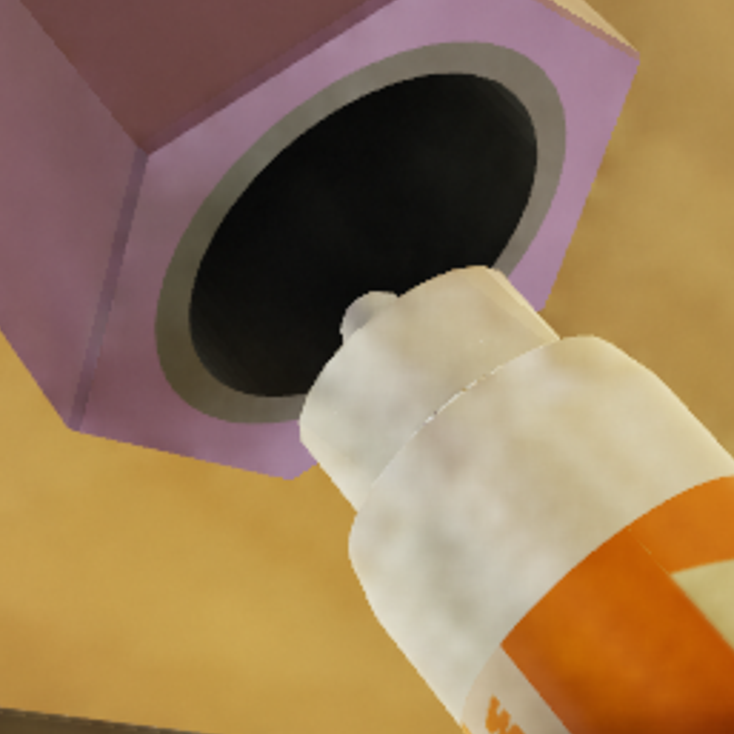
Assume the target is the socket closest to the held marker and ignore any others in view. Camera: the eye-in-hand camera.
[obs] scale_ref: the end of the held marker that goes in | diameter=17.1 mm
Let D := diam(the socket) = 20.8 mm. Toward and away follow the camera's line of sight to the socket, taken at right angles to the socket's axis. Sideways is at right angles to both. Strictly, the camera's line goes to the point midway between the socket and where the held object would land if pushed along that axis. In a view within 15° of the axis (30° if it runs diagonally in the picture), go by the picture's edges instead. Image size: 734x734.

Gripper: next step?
Tilt the held marker's back end 7° towards the camera, pivoting on its leading end. Shift the held marker 2 mm right and 1 mm away from the camera. Then guide it straight in.
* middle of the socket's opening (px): [369, 240]
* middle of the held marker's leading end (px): [357, 303]
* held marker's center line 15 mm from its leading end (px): [546, 528]
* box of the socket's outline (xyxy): [189, 73, 537, 396]
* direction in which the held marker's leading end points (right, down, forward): [-0.59, -0.65, 0.48]
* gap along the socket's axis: 3 mm
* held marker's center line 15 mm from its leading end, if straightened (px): [536, 516]
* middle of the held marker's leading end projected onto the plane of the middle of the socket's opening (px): [321, 260]
